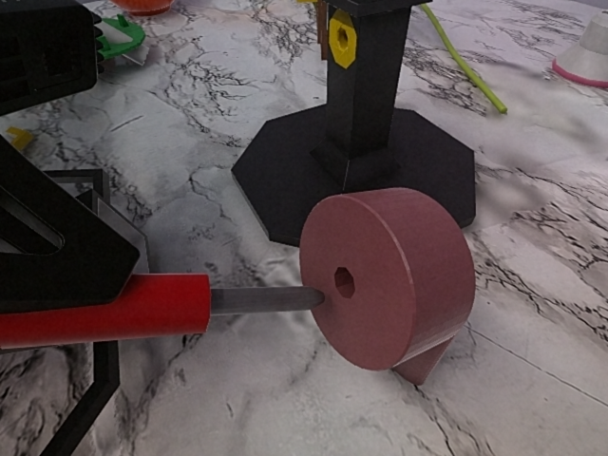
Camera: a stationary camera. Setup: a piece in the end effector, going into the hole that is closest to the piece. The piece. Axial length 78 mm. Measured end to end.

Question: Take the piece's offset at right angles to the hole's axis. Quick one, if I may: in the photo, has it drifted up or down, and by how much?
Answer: Down, 2.4 mm
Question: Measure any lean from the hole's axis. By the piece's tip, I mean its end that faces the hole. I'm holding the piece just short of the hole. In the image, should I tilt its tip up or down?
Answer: Up
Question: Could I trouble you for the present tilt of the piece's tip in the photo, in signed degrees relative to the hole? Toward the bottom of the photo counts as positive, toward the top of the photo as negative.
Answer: +13°
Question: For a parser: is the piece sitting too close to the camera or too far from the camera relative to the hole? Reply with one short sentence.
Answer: It is too far from the camera.
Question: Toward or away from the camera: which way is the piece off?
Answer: Away from the camera
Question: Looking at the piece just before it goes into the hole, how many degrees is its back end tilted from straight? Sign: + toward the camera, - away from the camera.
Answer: -2°
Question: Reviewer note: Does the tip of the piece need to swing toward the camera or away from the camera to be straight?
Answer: The tip needs to swing 2° away from the camera.
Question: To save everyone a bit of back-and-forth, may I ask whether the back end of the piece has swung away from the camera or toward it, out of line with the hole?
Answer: Away
